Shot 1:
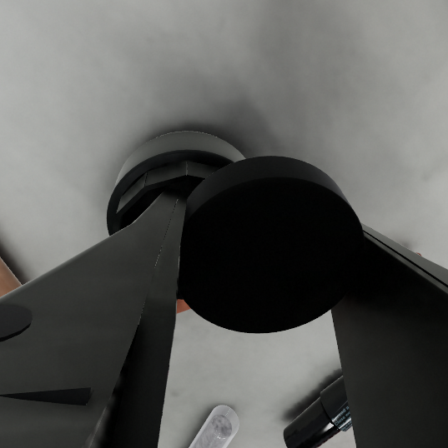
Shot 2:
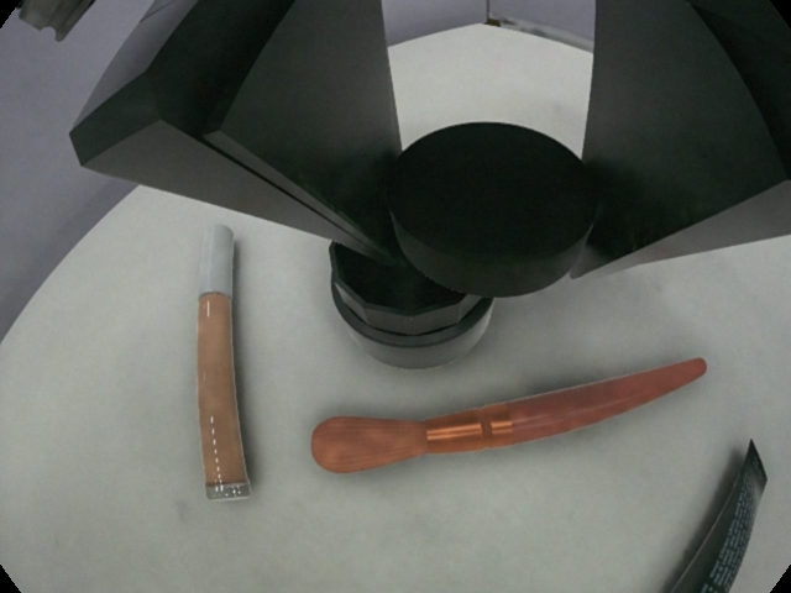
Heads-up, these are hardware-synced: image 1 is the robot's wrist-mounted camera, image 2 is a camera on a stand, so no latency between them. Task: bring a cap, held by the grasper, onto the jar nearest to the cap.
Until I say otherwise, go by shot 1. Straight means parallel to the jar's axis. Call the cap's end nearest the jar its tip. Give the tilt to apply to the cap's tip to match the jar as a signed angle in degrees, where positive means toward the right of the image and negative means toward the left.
-4°
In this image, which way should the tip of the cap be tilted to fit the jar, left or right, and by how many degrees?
Left, 4 degrees
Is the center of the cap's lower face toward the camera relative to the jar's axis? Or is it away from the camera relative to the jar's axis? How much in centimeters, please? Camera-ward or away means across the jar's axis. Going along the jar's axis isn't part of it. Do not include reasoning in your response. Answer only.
toward, 0.11 cm
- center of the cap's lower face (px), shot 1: [265, 234]
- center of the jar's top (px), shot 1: [189, 243]
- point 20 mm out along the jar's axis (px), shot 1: [190, 294]
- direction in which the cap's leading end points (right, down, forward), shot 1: [-0.14, -0.44, 0.89]
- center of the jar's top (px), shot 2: [409, 242]
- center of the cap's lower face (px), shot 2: [490, 214]
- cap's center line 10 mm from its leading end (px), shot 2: [492, 183]
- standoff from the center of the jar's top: 0.43 cm
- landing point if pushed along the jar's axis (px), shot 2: [489, 226]
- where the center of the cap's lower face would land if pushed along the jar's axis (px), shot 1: [262, 225]
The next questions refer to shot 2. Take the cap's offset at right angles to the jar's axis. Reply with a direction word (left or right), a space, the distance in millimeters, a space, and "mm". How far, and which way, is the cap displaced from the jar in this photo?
right 19.8 mm
